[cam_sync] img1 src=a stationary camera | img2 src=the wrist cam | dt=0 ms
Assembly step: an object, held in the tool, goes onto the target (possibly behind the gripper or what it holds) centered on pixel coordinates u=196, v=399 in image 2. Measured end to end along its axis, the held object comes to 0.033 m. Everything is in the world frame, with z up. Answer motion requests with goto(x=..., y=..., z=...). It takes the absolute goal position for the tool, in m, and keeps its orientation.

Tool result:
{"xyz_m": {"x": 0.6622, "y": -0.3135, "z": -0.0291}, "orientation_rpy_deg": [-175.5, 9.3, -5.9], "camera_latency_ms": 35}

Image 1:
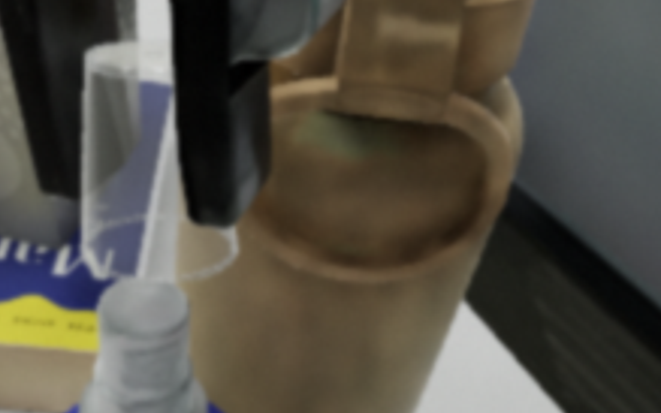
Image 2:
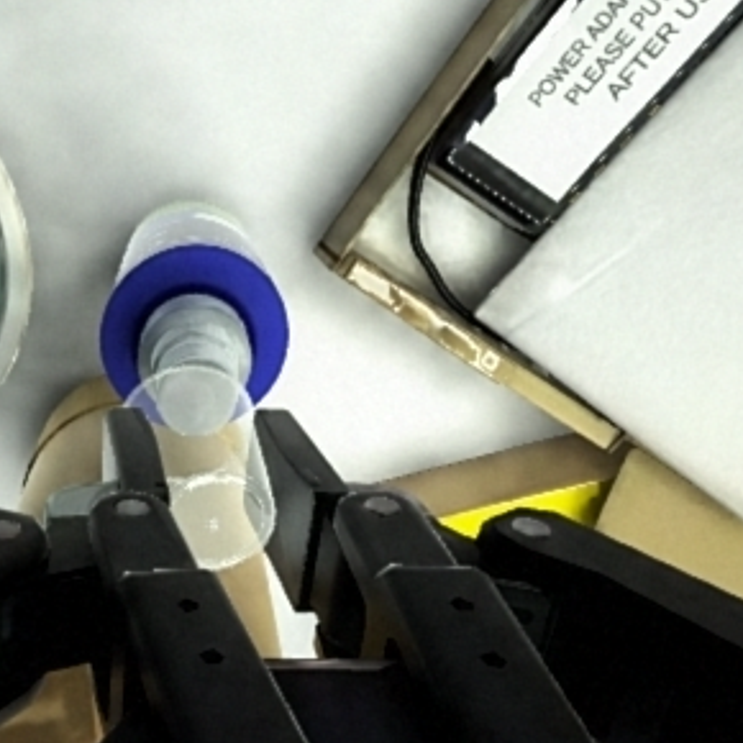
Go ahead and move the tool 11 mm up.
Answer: goto(x=0.6622, y=-0.3135, z=-0.0181)
